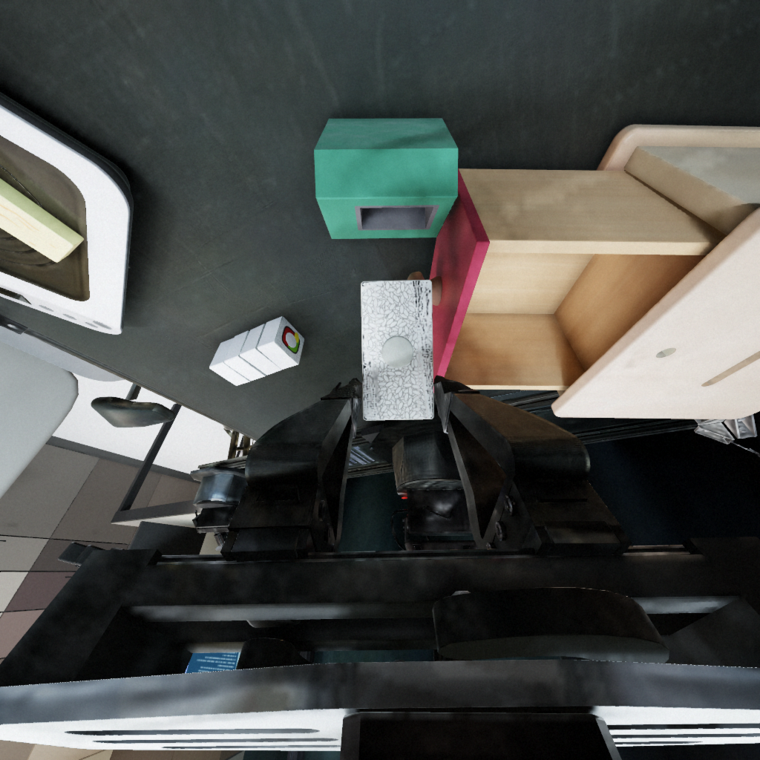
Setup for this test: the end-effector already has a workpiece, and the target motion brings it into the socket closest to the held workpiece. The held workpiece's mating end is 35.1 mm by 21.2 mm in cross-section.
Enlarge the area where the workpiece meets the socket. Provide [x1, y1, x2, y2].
[280, 110, 620, 450]
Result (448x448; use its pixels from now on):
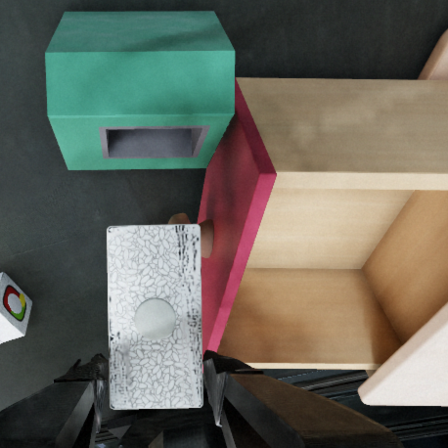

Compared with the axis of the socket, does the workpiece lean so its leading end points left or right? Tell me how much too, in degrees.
0°

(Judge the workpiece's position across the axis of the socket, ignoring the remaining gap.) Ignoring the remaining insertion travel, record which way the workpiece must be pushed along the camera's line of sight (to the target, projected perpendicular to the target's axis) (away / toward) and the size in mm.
Away, 2 mm

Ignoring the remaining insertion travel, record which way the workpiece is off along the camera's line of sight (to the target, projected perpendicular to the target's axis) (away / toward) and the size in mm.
Toward, 2 mm

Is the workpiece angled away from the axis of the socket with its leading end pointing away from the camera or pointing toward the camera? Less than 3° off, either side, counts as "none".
none

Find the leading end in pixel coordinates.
(152, 231)

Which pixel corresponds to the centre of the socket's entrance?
(152, 143)

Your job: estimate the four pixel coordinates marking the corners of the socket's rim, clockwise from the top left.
(105, 129), (203, 127), (192, 156), (108, 157)

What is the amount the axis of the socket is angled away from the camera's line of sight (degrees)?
64

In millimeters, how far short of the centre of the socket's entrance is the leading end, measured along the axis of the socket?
35 mm

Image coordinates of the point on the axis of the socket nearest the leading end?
(153, 233)

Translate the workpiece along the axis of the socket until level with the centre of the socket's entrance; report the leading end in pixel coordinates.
(151, 140)

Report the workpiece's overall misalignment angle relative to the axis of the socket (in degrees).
0
